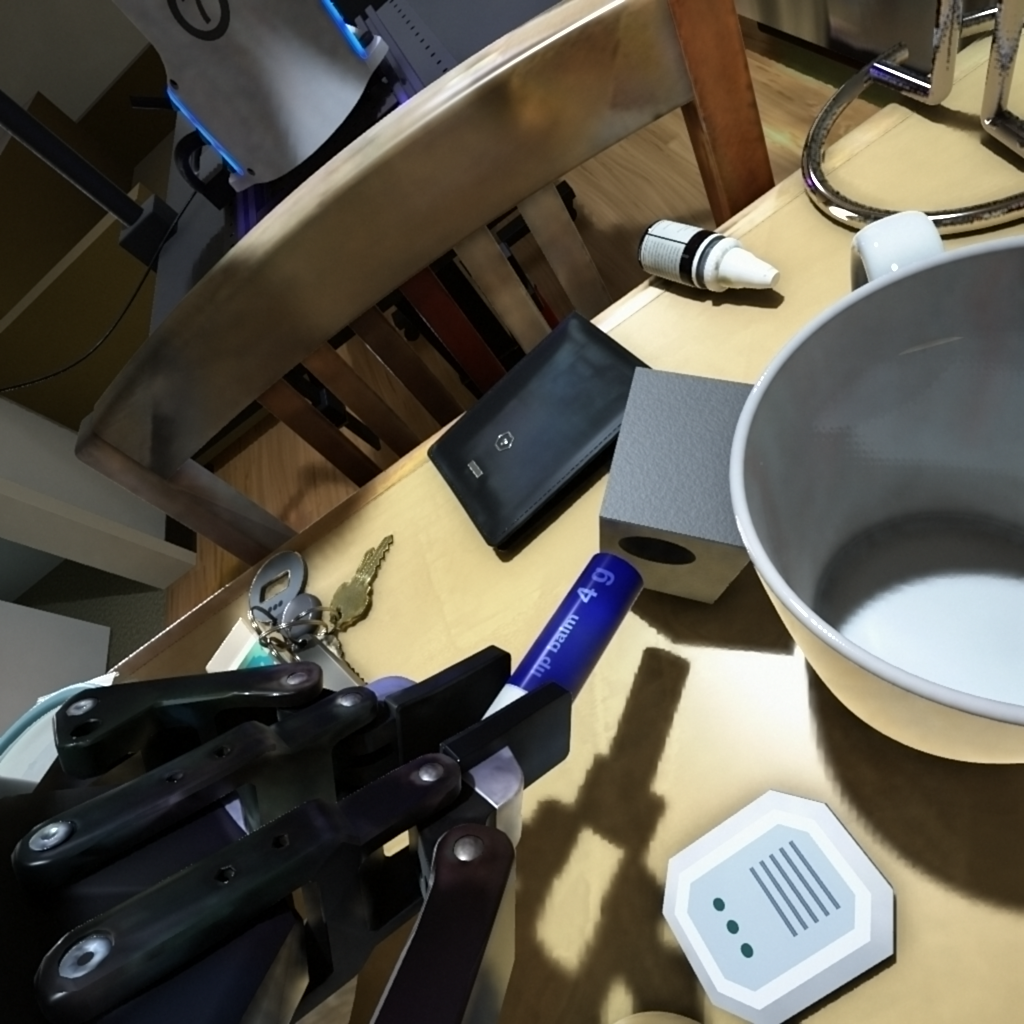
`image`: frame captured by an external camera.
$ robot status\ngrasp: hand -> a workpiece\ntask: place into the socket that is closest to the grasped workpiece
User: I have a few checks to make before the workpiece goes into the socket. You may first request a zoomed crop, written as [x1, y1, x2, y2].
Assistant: [500, 510, 750, 760]
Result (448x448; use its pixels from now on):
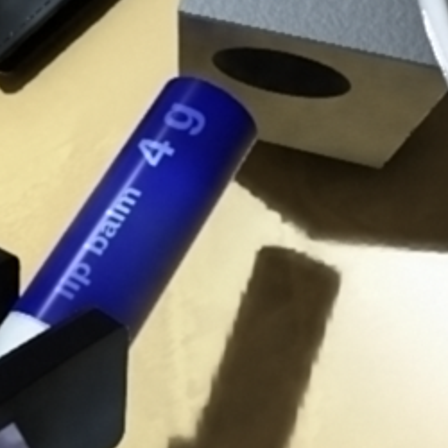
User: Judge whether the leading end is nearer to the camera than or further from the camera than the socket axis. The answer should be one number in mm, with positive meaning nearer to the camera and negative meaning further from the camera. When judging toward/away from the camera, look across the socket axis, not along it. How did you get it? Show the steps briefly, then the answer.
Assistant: Leading end at [210, 110], socket at [280, 73]
Gap along the axis ≈ 9.3 mm
Pushed straight in, it lands at [221, 63]
Its miss has a component of 3.1 px further from the camera
Scale that way ≈ 1.67 px/mm
Offset = 3.1 / 1.67 = 1.9 mm
=> -1.9
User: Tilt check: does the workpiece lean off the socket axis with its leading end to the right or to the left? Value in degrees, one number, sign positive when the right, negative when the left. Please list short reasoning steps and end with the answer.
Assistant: Leading end at [210, 110]
30 mm back along its center line: [127, 240]
If it were straight, that would be at [173, 273]
The difference has a component of 49.4 px to the left
At about 5.94 px/mm, that's 49.4 / 5.94 = 8.3 mm
Its rear end leans asin(8.3 / 30) = 16° that way, so its leading end points to the right
=> 16
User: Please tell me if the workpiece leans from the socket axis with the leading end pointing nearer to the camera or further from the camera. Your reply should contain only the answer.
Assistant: Further
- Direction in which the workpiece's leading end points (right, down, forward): [0.56, -0.68, 0.48]
